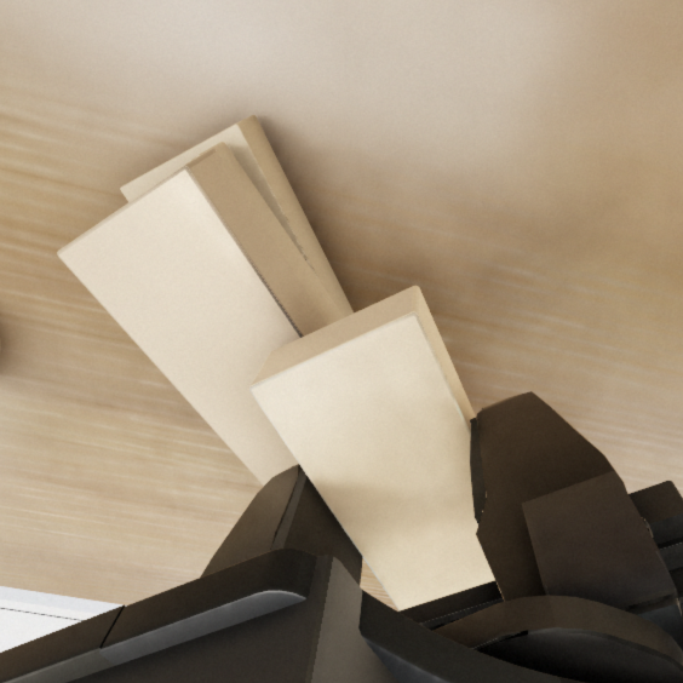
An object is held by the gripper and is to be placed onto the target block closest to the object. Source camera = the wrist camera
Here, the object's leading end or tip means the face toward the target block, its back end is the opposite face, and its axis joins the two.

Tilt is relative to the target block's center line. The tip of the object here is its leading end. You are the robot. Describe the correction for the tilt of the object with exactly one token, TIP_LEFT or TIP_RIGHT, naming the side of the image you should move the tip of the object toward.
TIP_LEFT
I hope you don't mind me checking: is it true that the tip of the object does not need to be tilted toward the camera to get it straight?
No
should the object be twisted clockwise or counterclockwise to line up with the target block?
counterclockwise
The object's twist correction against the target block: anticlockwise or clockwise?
The twist correction is anticlockwise.
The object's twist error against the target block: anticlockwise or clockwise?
The twist error is clockwise.
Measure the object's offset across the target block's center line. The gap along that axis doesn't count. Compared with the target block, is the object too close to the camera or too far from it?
Too far
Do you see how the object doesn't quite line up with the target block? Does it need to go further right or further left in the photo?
It needs to go further left.
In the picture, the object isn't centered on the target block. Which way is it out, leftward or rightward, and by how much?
Rightward, 38 mm
